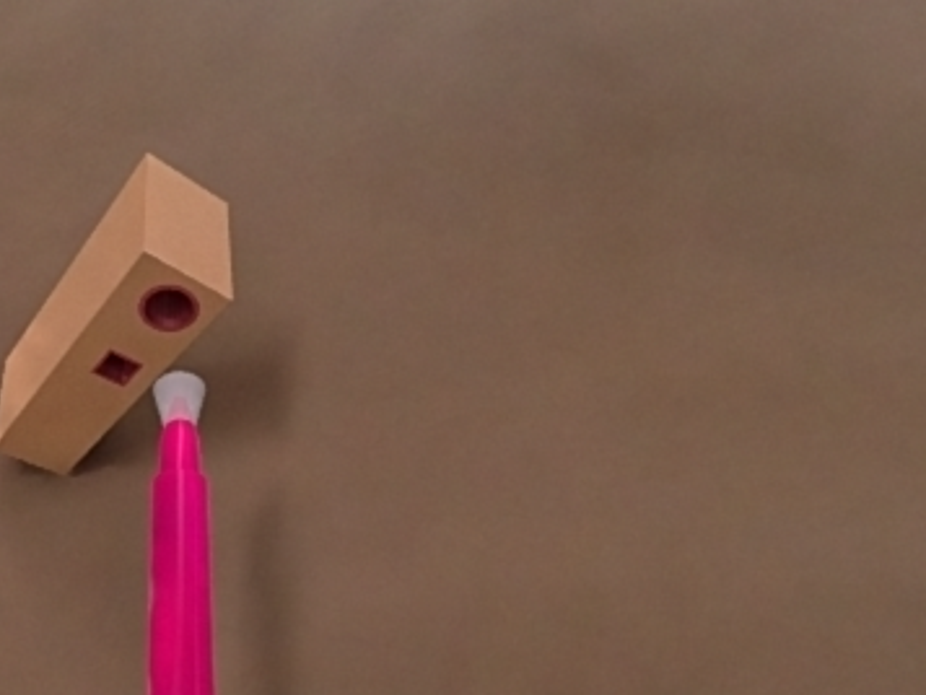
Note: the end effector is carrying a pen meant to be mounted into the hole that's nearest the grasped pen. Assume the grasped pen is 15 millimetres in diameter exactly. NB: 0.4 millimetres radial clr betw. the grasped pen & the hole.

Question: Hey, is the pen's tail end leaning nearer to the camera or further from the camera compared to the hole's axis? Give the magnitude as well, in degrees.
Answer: further, 1°
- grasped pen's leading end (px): (179,384)
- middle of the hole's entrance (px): (168,309)
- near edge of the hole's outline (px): (168,289)
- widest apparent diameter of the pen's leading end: 48 px
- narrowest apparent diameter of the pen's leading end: 33 px
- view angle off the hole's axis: 42°
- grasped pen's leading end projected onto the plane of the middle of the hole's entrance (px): (179,305)
